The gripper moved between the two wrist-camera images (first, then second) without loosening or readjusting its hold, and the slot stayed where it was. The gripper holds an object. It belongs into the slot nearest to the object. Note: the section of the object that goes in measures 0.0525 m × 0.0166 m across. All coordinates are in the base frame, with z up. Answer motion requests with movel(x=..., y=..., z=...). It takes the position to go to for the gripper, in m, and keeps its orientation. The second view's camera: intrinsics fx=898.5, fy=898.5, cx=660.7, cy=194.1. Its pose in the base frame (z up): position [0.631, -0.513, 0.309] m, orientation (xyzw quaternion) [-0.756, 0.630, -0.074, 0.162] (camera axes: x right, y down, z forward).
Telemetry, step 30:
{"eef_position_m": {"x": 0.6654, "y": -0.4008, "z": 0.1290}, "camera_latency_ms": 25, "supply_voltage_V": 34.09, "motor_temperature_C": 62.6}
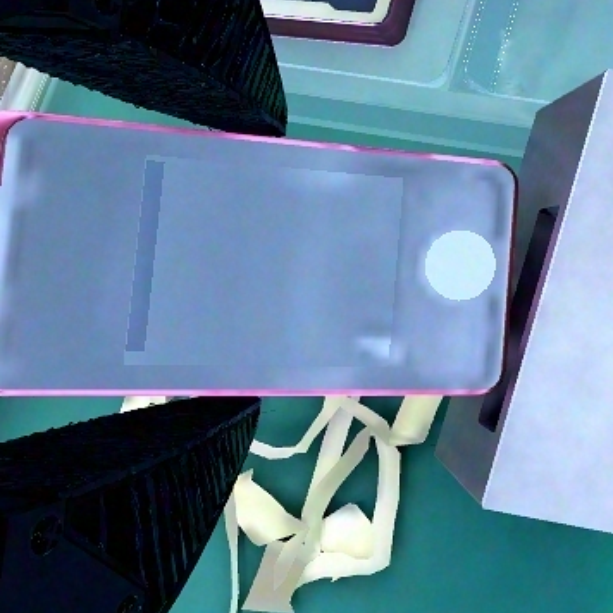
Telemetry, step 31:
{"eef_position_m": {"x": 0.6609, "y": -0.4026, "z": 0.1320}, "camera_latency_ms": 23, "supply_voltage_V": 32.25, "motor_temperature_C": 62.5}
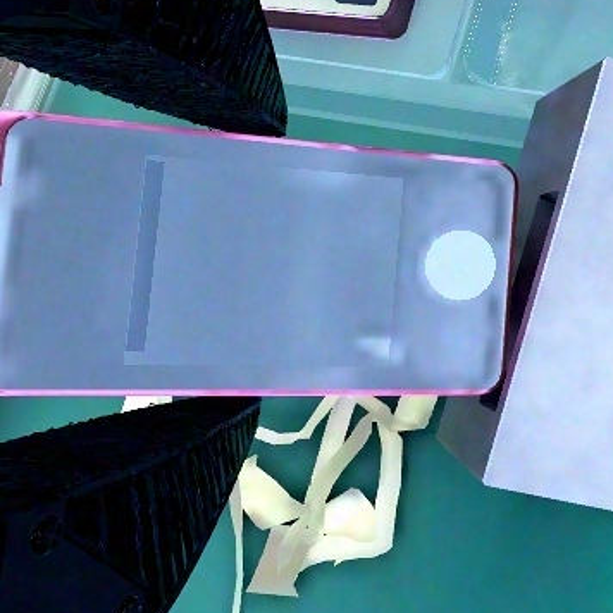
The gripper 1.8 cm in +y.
movel(x=0.6609, y=-0.3846, z=0.1320)
